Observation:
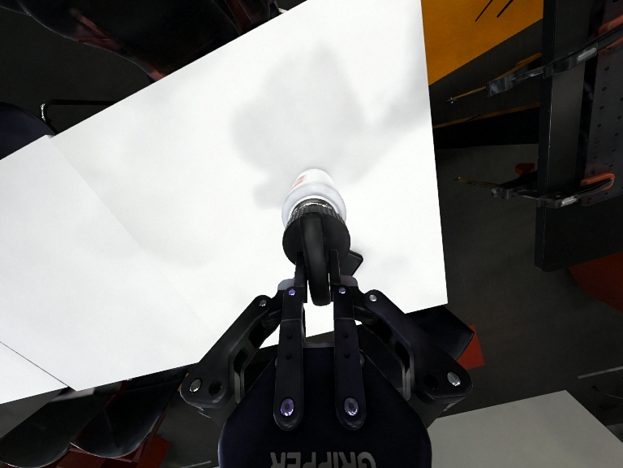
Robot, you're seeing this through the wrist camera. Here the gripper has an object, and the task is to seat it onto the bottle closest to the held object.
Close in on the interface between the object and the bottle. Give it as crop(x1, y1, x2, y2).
crop(270, 180, 380, 290)
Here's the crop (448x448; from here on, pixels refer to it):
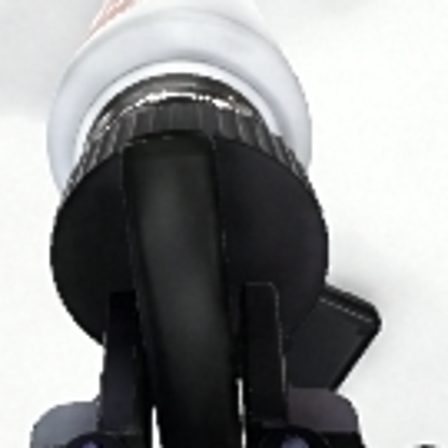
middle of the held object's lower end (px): [187, 220]
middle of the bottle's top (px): [178, 187]
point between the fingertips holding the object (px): [193, 320]
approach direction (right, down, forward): [0.01, -0.41, 0.91]
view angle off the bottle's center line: 22.1°

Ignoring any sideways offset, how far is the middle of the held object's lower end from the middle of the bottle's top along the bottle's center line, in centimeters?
Unclear at this size: probably 1.00 to 3.40 cm. A closer look would help.
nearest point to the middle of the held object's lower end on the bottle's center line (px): [178, 216]
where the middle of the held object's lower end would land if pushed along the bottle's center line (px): [187, 190]

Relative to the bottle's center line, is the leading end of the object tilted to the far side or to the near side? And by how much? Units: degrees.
near side, 4.4°

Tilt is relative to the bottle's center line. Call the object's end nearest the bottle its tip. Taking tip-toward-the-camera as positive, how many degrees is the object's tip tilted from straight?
4.4 degrees

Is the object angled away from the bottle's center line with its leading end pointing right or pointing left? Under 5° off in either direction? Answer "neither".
neither

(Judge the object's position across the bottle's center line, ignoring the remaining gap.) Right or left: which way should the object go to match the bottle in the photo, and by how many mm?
Left, 2.5 mm

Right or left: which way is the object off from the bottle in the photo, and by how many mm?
Right, 2.5 mm
